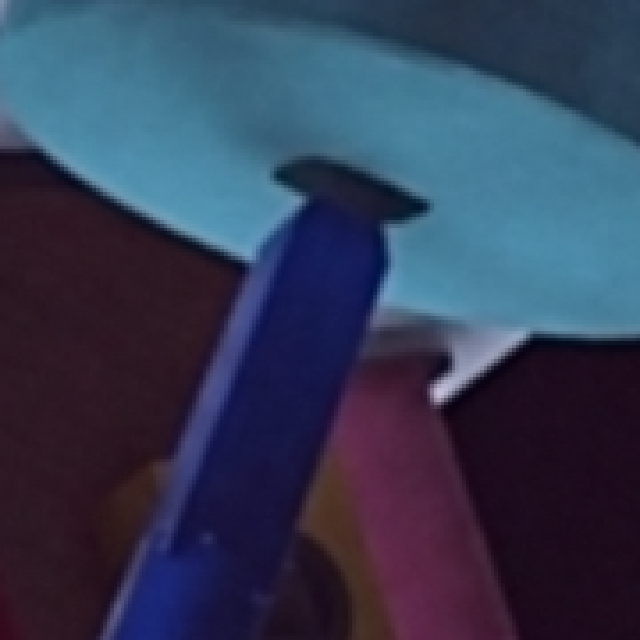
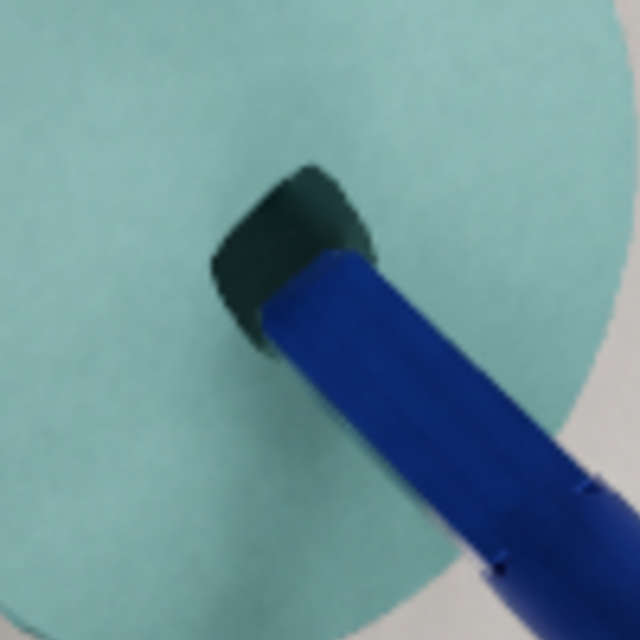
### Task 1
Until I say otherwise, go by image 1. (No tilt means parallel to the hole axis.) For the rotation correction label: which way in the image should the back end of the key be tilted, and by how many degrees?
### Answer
Right, 3°
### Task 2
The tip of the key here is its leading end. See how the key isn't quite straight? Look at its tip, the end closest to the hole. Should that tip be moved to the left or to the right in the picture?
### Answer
Left
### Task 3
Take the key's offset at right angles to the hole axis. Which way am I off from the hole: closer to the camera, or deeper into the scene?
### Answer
Closer to the camera.
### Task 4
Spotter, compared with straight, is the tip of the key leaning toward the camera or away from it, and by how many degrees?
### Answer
Away from the camera, 11°
